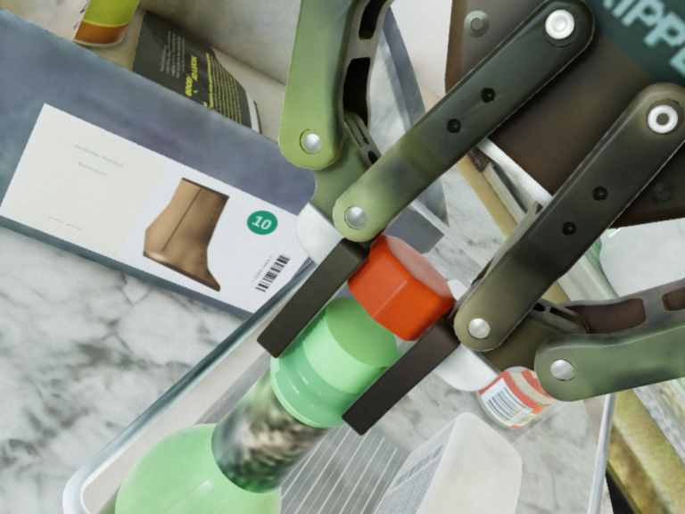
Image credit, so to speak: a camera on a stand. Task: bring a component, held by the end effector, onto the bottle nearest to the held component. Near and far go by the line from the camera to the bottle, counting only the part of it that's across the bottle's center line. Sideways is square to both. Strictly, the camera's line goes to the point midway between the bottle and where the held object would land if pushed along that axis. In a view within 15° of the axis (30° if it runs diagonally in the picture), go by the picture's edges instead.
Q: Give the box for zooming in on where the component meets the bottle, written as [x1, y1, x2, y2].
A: [290, 240, 470, 420]
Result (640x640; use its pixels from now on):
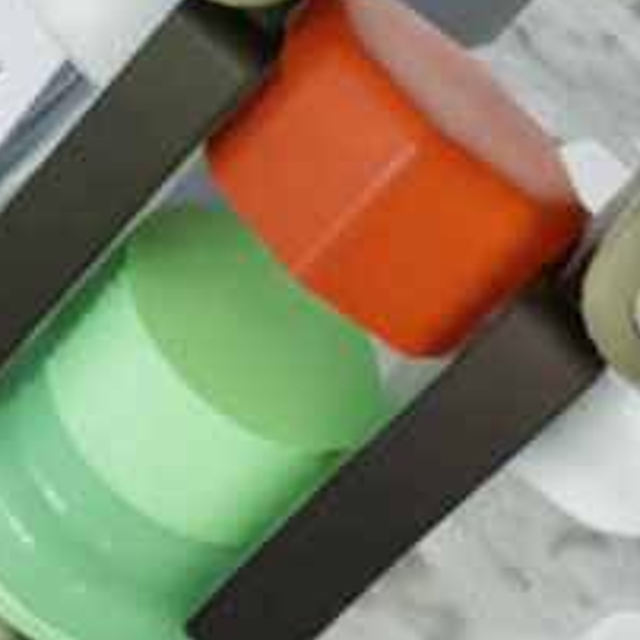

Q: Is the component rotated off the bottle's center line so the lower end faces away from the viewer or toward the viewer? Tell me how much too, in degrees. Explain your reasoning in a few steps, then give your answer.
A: If it were straight, the component would be seen about 57° from end-on
It's seen about 72° from end-on
Its upper end leans 72 - 57 = 15° away from the viewer, so its lower end points toward the viewer
Answer: toward, 15 degrees

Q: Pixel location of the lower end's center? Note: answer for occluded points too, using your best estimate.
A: [331, 233]

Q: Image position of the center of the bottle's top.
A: [257, 322]

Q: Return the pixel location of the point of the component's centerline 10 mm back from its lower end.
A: [426, 130]

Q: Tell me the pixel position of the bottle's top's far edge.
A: [315, 258]

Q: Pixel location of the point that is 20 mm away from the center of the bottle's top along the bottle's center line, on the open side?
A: [423, 142]

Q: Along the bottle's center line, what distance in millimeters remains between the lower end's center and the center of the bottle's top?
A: 9.6 mm

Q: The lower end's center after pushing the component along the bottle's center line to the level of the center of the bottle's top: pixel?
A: [254, 317]

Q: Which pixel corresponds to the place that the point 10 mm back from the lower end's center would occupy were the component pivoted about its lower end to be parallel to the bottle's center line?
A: [416, 141]
